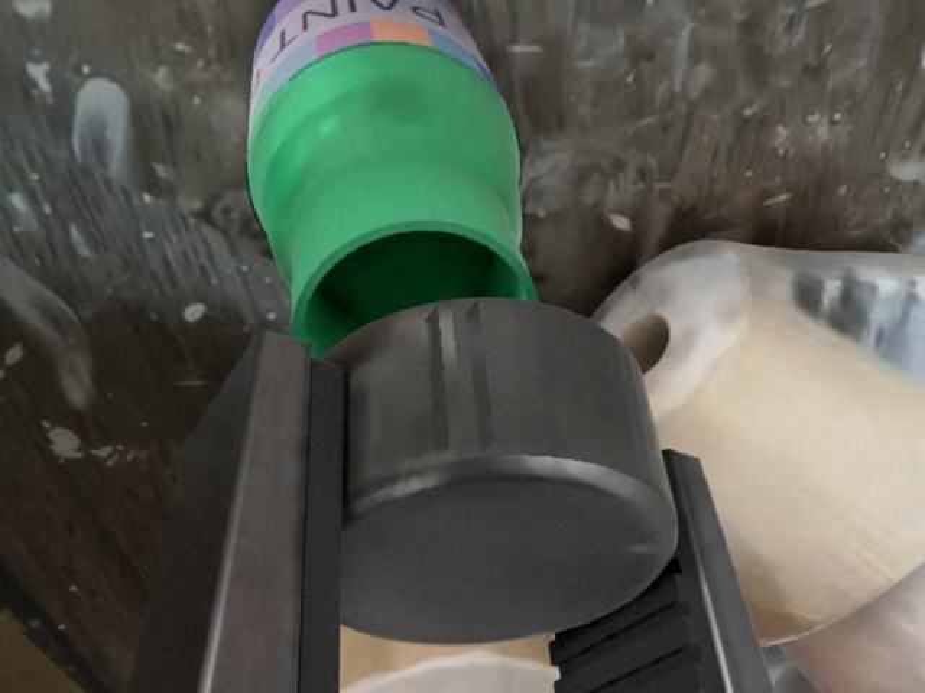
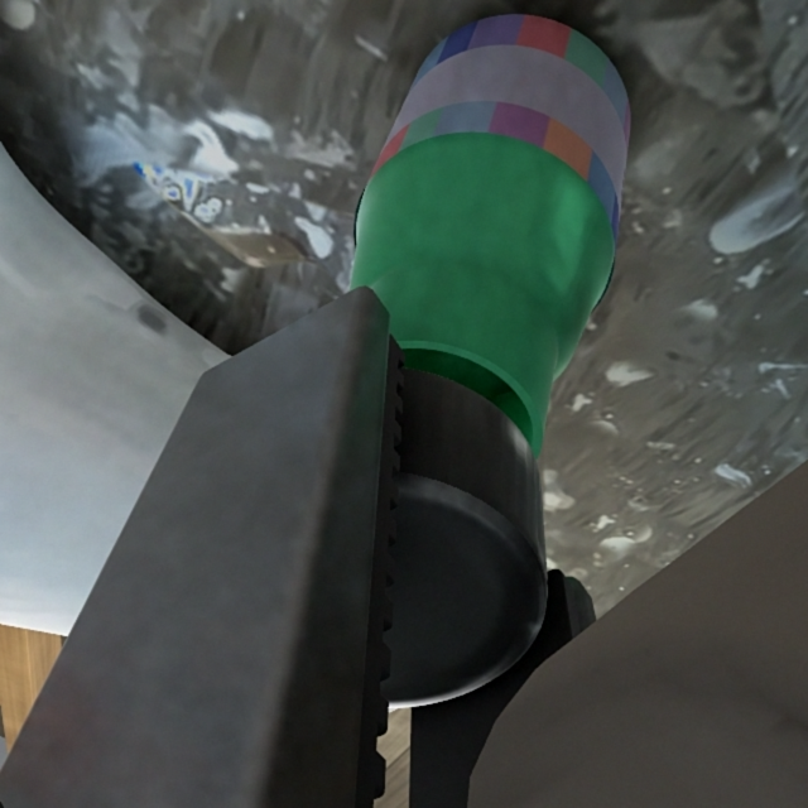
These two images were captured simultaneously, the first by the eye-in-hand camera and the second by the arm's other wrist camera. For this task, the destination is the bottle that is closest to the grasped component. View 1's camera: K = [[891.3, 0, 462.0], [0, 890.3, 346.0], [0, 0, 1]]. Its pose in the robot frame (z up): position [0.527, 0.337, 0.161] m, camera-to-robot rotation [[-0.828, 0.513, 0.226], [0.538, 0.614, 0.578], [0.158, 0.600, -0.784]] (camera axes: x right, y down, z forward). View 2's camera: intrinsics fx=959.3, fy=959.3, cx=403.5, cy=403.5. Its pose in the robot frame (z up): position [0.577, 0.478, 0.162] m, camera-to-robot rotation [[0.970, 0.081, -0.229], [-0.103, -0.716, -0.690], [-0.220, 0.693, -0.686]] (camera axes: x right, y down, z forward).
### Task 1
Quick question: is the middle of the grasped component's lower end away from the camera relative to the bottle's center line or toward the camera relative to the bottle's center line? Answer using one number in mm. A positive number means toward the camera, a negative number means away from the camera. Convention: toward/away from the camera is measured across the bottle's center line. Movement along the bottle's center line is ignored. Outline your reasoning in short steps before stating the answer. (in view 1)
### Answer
View 1: leading end at (470, 416), bottle at (418, 329)
View 2: leading end at (384, 491), bottle at (431, 425)
Let g be the gap along the axis, d the offset away from view 1's camera, and s the offset to the right in view 1
s ≈ 3.4 mm
In view 1 it looks 9.7 mm out along the axis: 0.6 g + 0.8 d - 0.02 s = 9.7
In view 2 it looks 8.8 mm out along the axis: 0.74 g - 0.67 d - 0.1 s = 8.8
Solving: g = 13.9 mm, d = 1.8 mm
=> -1.8
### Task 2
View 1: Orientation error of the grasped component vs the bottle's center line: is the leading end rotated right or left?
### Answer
Right
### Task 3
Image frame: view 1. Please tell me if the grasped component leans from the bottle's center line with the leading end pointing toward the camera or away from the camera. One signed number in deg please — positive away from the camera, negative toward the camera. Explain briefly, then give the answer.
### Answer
Leading end at (470, 416)
10 mm back along its center line: (478, 501)
If it were straight, that would be at (487, 486)
The difference has a component of 14.1 px away from the camera
At about 7.23 px/mm, that's 14.1 / 7.23 = 2.0 mm
Its back end leans asin(2.0 / 10) = 12° that way, so its leading end points toward the camera
=> -12
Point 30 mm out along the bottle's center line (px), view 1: (458, 531)
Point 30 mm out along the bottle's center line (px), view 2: (374, 627)
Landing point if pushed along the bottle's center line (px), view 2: (411, 406)
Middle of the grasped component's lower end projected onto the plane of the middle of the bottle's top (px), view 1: (450, 334)
